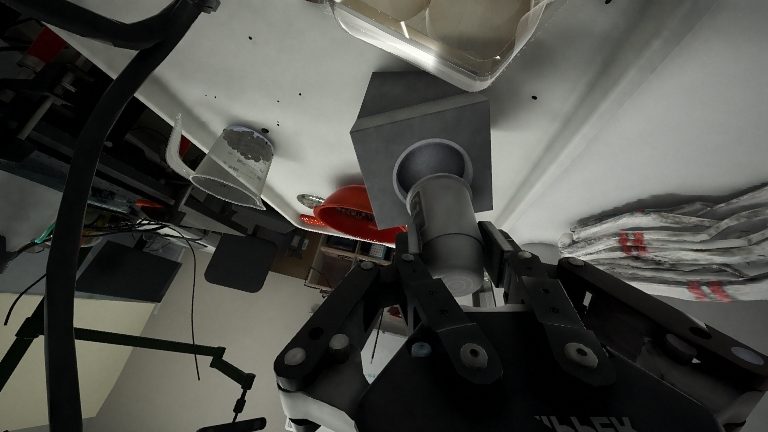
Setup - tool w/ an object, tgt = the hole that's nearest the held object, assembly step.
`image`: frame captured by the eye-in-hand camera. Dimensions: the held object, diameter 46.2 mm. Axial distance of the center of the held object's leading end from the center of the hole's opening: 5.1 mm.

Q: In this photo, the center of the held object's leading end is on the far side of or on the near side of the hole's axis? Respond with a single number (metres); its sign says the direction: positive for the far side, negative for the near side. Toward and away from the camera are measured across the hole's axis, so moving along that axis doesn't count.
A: 0.0154
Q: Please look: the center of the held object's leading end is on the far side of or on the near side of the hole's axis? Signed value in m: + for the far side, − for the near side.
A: 0.0154
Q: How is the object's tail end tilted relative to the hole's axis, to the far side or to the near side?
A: Far side
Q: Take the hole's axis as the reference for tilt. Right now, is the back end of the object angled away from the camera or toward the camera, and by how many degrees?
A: Away from the camera, 10 degrees
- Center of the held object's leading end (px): (438, 199)
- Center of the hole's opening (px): (432, 178)
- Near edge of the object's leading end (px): (430, 174)
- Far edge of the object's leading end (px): (444, 222)
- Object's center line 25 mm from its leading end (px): (443, 224)
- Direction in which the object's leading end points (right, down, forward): [0.01, -0.67, 0.74]
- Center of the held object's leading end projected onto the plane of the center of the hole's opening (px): (437, 196)
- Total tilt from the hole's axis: 11°
